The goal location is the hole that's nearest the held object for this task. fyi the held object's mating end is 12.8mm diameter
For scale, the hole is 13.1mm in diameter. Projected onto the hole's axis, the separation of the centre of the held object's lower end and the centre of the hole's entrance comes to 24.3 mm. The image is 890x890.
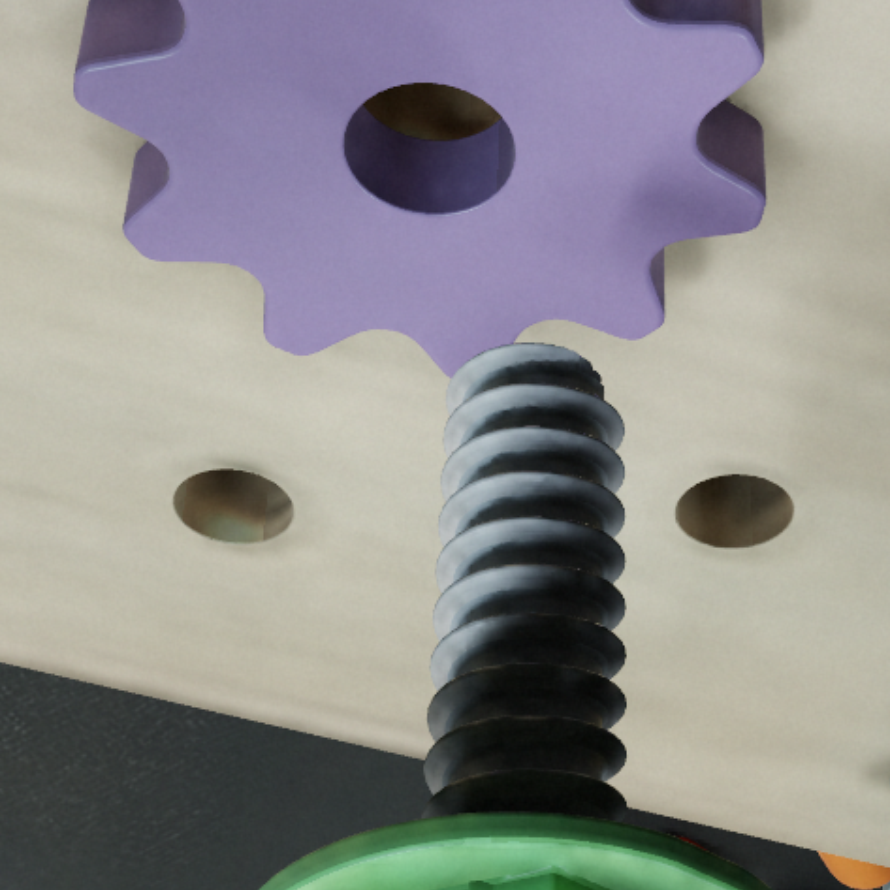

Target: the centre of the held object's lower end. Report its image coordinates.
[525, 392]
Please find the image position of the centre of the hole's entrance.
[429, 151]
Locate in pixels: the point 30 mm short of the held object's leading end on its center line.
[515, 735]
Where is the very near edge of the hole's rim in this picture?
[431, 84]
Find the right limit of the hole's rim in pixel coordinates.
[515, 157]
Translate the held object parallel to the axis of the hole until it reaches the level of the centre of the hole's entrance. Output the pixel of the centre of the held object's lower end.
[532, 155]
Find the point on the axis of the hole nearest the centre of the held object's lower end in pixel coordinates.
[414, 389]
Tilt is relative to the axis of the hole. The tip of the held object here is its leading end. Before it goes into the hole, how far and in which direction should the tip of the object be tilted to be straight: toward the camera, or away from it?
3° toward the camera
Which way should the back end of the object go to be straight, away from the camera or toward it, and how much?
Away from the camera, 3 degrees.
